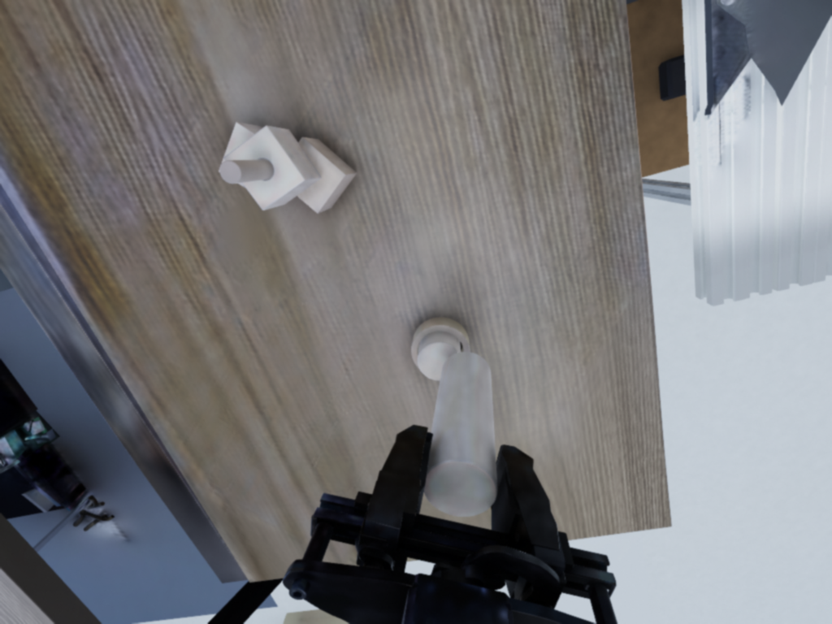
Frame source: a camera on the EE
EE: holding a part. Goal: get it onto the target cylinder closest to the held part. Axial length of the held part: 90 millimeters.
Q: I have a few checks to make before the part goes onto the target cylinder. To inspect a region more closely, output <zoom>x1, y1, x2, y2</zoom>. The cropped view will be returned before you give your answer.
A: <zoom>320, 220, 590, 490</zoom>
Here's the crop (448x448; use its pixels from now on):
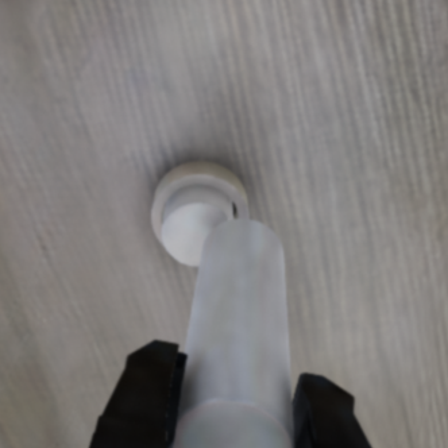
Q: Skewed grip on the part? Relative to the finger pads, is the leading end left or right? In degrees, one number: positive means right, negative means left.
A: +1
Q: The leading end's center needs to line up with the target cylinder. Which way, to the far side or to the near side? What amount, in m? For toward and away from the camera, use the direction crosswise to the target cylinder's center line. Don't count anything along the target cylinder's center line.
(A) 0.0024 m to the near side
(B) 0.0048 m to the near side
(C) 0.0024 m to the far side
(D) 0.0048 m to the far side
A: C
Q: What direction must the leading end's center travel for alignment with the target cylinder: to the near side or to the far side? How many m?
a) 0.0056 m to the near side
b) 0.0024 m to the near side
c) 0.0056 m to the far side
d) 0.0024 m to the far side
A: d
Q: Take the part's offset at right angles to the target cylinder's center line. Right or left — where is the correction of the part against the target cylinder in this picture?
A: Left
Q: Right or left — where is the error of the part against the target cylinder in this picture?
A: Right
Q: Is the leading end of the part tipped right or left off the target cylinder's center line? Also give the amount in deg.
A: right, 4 degrees
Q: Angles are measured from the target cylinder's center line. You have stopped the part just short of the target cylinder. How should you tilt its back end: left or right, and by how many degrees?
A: Right, 4°
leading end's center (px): (242, 254)
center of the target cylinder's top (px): (197, 235)
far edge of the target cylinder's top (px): (198, 267)
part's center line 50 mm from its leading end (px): (237, 341)
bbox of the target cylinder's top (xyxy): [161, 203, 234, 267]
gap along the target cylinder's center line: 0.0185 m
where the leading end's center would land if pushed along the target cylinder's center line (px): (240, 230)
